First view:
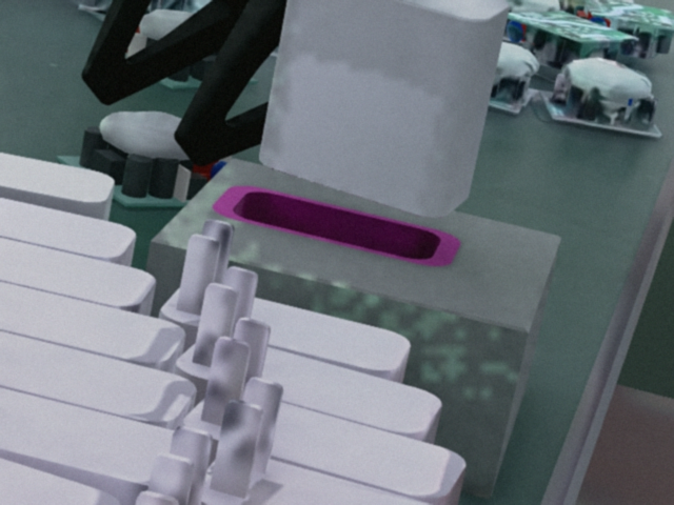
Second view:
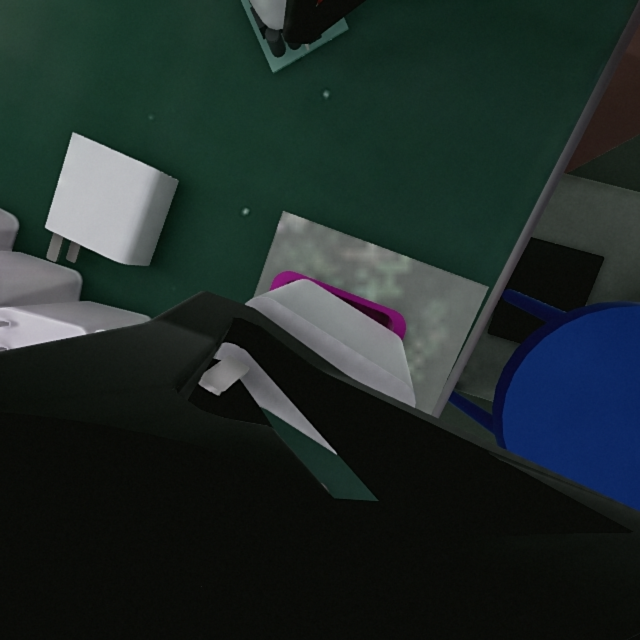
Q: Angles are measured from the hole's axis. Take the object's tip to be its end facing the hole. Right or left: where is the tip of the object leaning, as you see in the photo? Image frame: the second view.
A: right

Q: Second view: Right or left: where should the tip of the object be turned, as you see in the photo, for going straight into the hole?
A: left

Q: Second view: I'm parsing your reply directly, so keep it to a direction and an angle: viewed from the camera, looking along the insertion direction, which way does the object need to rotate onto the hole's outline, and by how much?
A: counterclockwise 11°

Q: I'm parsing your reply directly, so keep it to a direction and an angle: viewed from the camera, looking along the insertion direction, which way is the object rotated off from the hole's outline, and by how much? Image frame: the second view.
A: clockwise 11°

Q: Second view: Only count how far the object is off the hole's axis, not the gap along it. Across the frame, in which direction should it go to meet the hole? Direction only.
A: left

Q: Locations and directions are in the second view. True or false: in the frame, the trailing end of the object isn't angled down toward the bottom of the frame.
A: False

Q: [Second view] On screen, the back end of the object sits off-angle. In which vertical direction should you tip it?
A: Up

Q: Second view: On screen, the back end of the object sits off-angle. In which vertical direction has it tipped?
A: Down

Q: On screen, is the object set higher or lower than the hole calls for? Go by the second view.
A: lower
